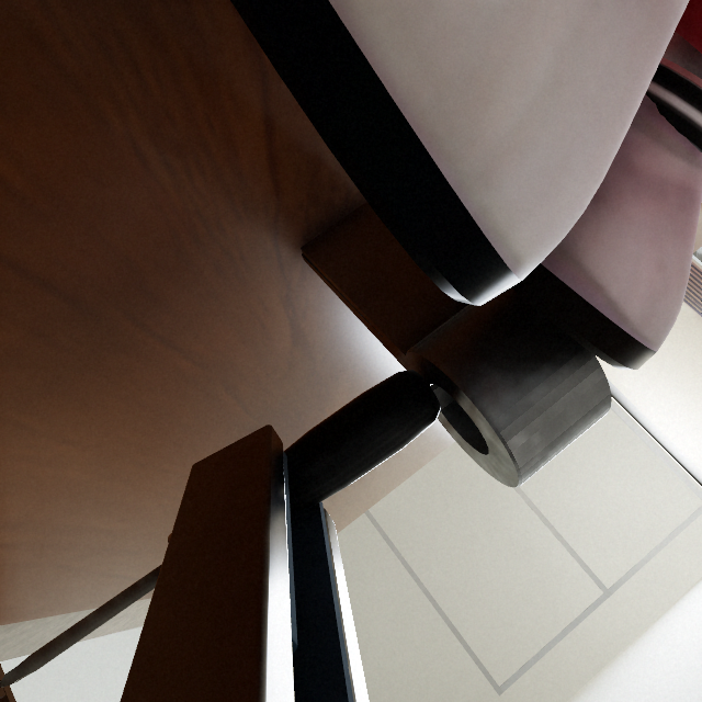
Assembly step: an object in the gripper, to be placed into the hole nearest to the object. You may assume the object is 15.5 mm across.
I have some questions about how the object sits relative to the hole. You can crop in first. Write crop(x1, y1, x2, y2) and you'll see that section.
crop(270, 280, 570, 580)
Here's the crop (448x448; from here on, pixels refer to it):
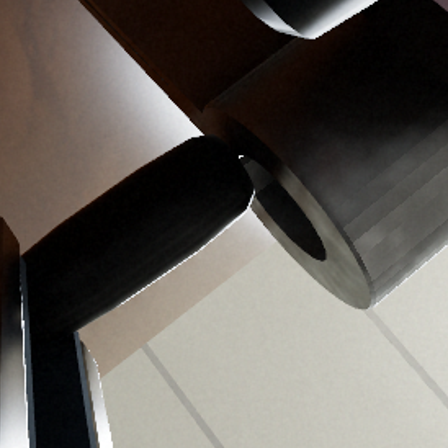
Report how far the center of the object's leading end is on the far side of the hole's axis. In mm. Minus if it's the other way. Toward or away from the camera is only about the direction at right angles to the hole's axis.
1.8
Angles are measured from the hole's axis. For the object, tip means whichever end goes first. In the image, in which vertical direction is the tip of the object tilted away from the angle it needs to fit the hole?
Down
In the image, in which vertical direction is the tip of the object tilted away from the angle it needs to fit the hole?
Down
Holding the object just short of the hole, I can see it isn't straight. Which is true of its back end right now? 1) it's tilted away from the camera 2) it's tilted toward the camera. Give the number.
2
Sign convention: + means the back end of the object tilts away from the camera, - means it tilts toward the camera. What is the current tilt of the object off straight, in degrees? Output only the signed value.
-1.5
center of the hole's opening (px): [280, 208]
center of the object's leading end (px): [238, 161]
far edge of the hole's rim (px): [268, 214]
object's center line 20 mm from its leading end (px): [133, 233]
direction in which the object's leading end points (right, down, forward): [0.82, -0.54, 0.16]
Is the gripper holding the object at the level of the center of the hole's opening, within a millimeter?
yes
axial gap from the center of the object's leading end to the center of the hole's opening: 0.2 mm
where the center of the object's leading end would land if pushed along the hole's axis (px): [239, 160]
